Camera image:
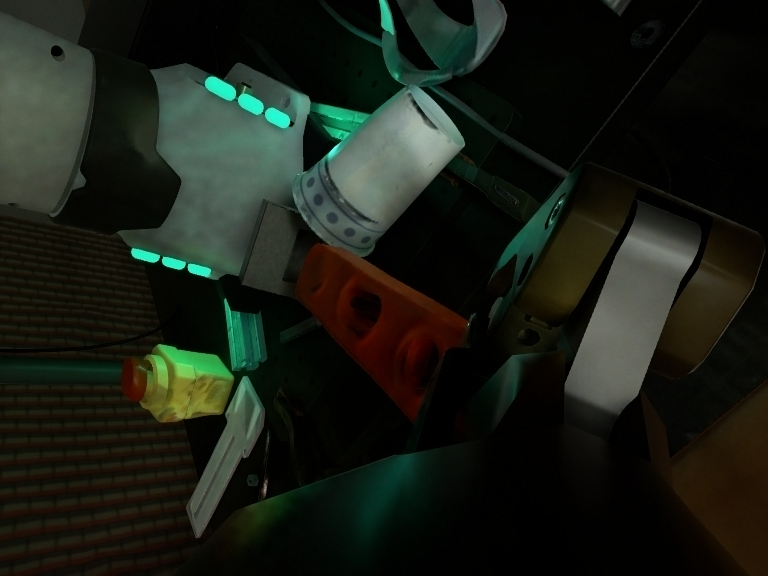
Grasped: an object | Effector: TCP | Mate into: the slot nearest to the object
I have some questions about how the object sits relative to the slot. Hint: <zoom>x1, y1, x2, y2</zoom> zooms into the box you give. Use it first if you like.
<zoom>270, 190, 460, 380</zoom>
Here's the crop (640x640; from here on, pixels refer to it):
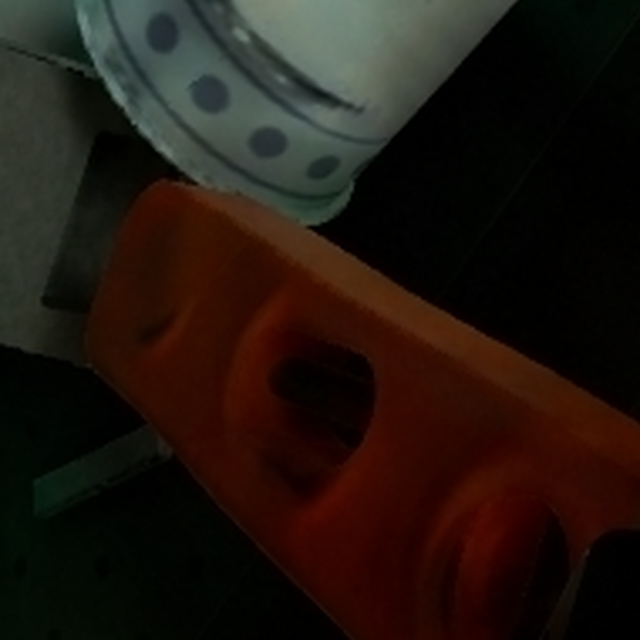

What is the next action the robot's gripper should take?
Tilt the object's back end 10.2° left and 6.0° up in the image, pivoting on its leading end. Then push it straight in.
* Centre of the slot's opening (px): (114, 227)
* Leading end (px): (150, 266)
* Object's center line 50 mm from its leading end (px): (268, 360)
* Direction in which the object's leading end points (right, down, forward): [-0.49, -0.33, 0.80]
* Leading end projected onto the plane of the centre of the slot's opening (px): (114, 227)
